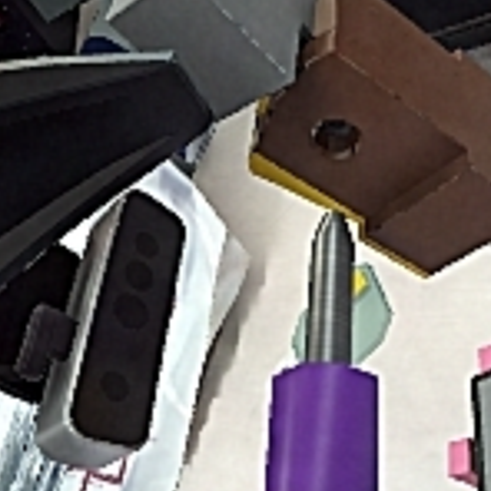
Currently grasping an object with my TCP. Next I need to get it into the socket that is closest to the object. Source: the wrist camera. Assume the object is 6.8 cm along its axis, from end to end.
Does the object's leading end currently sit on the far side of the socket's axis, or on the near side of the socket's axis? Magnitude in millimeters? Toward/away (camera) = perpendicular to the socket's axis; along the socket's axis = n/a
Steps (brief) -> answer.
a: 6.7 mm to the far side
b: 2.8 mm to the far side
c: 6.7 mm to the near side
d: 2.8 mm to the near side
Leading end at (334,215), socket at (335,139)
Gap along the axis ≈ 10.9 mm
Pushed straight in, it lands at (337,166)
Its miss has a component of 27.0 px to the far side
Scale that way ≈ 4.06 px/mm
Offset = 27.0 / 4.06 = 6.7 mm
Final answer: a

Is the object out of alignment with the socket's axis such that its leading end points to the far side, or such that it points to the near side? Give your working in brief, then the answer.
If it were straight, the object would be seen about 51° from end-on
It's seen about 54° from end-on
Its tail end leans 54 - 51 = 3° to the far side, so its leading end points to the near side
Final answer: near side

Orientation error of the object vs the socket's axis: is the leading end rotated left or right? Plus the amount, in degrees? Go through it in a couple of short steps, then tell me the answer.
Leading end at (334,215)
30 mm back along its center line: (327,383)
If it were straight, that would be at (326,378)
The difference has a component of 0.5 px right
At about 7.01 px/mm, that's 0.5 / 7.01 = 0.1 mm
Its tail end leans asin(0.1 / 30) = 0° that way
Final answer: 0°

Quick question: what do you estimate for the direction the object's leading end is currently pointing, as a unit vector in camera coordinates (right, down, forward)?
[0.01, -0.78, 0.63]

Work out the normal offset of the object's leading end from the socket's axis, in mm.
6.7 mm
